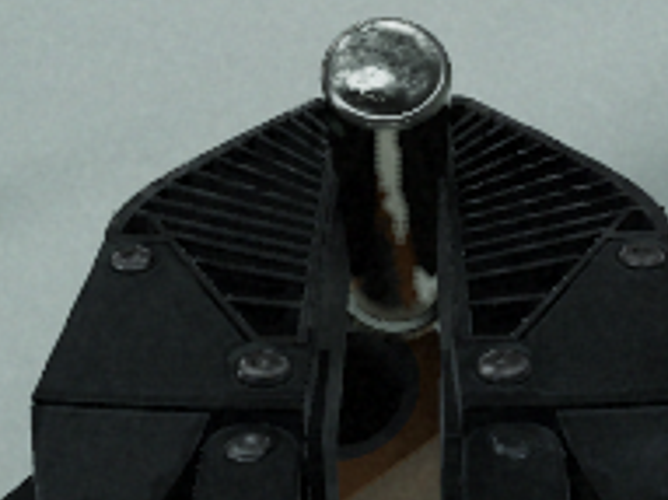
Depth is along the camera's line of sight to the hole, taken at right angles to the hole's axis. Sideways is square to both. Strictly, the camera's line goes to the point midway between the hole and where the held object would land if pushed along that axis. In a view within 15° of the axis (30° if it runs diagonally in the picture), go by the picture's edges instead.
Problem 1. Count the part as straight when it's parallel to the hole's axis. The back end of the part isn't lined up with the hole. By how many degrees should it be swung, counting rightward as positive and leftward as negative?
-8°

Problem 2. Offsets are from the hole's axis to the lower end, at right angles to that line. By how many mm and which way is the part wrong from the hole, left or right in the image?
15.0 mm right

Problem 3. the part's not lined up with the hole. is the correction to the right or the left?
to the left

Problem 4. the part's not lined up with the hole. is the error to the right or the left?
to the right

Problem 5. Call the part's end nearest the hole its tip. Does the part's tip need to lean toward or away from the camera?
It needs to lean toward the camera.

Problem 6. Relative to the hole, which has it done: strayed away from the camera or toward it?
away

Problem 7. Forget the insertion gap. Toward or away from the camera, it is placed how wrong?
Too far away from the camera

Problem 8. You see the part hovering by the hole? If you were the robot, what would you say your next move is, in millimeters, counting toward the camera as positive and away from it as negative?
+6.7 mm
